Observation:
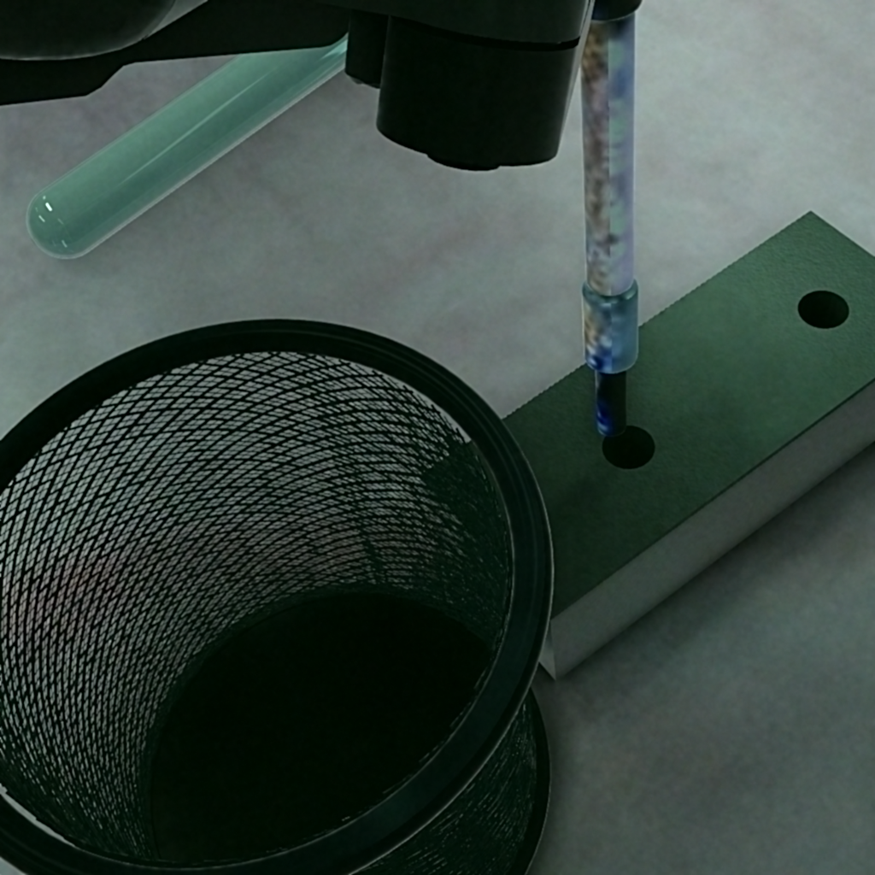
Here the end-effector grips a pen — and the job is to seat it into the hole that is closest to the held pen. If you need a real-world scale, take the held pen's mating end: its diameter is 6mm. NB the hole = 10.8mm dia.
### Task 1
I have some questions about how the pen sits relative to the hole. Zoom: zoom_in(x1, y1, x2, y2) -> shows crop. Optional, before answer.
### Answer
zoom_in(490, 350, 700, 560)
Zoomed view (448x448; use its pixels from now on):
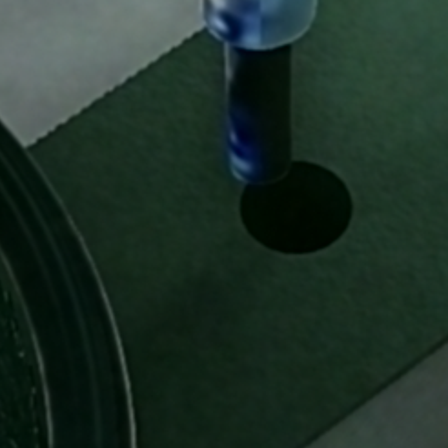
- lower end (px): (260, 167)
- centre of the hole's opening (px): (295, 206)
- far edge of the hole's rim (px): (296, 160)
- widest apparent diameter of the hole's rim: 114 px
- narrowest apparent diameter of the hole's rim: 93 px
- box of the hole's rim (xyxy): [239, 160, 352, 254]
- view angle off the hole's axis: 34°
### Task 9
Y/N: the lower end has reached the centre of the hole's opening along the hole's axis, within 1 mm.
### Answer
no
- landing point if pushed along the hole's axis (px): (260, 210)
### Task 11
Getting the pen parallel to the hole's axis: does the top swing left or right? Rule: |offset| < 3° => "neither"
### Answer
neither
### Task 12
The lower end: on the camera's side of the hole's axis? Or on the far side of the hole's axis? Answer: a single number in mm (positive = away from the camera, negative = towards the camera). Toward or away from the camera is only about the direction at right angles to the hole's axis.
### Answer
0
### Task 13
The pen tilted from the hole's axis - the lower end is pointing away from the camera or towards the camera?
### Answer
towards
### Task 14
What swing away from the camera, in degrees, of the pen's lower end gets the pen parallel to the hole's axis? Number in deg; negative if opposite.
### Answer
10
